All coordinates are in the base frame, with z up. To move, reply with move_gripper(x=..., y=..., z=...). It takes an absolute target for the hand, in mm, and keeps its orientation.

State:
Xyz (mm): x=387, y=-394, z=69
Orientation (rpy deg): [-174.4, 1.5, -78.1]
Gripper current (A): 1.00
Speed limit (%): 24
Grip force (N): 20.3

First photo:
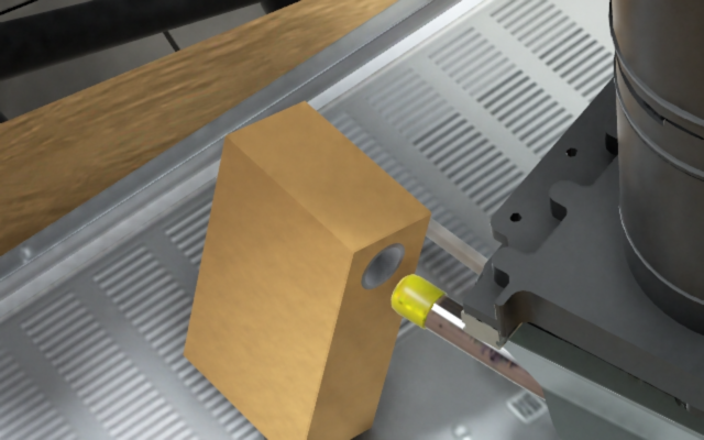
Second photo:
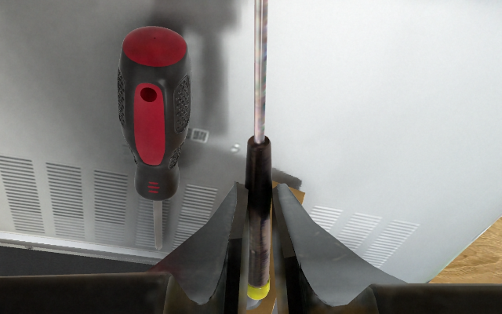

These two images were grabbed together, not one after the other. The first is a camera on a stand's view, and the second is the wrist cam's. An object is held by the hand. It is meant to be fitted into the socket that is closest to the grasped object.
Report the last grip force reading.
20.3 N
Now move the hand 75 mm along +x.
move_gripper(x=462, y=-394, z=69)
